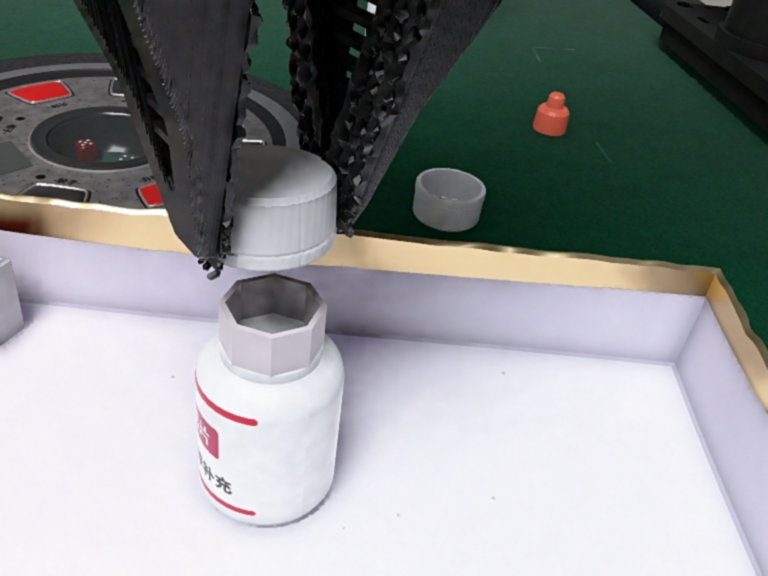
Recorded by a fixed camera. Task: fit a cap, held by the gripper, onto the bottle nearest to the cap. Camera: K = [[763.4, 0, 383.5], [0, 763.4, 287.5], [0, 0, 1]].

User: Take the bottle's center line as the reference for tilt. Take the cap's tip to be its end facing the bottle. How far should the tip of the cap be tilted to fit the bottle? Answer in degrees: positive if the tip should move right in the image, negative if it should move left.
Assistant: -2°

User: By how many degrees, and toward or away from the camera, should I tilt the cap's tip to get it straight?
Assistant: 4 degrees, away from the camera.

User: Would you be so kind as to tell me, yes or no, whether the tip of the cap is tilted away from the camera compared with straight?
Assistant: No

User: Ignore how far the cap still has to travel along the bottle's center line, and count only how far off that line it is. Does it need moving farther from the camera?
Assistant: Yes.

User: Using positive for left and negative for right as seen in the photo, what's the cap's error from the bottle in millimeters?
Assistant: +2.1 mm
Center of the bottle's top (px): (273, 303)
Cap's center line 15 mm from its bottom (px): (265, 171)
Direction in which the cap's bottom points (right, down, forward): [-0.07, 0.85, 0.52]
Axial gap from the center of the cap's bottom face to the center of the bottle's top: 18.9 mm
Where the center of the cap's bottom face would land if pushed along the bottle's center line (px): (263, 307)
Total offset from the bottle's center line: 2.5 mm
